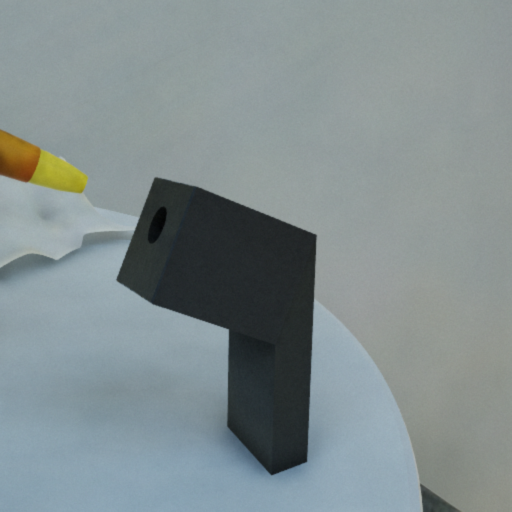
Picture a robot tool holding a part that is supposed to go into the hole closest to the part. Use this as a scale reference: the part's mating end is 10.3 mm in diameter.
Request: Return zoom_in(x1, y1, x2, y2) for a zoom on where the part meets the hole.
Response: zoom_in(0, 100, 240, 340)
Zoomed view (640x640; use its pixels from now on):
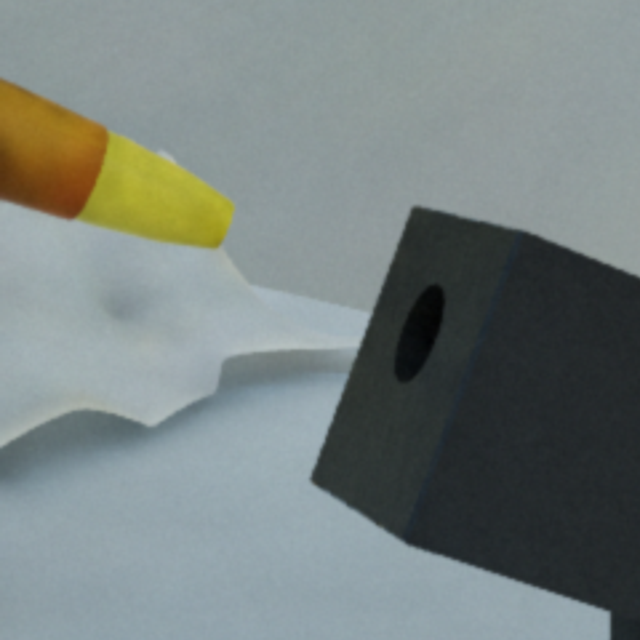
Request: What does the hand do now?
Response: Move the part 3 mm toward the bottom of the picture. Then slide it straight in.
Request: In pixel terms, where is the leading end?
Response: [227, 227]
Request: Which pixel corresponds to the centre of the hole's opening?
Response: [419, 333]
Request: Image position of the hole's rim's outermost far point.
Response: [403, 327]
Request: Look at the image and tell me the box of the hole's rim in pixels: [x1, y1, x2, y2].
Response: [394, 283, 444, 383]
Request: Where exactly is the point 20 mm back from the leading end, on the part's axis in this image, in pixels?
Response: [37, 154]
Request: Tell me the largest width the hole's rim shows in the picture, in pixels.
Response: 106 px
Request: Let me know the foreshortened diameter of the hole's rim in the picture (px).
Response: 35 px
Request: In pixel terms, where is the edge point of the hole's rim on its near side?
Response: [436, 340]
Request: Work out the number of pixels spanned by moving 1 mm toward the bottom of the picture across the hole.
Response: 9.5
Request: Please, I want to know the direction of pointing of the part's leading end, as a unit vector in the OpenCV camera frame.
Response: [0.84, 0.32, 0.43]
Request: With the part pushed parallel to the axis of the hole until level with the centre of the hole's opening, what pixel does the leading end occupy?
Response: [431, 304]
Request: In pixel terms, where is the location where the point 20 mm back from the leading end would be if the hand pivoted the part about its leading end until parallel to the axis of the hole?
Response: [37, 155]
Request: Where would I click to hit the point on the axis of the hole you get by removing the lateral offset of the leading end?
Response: [215, 257]
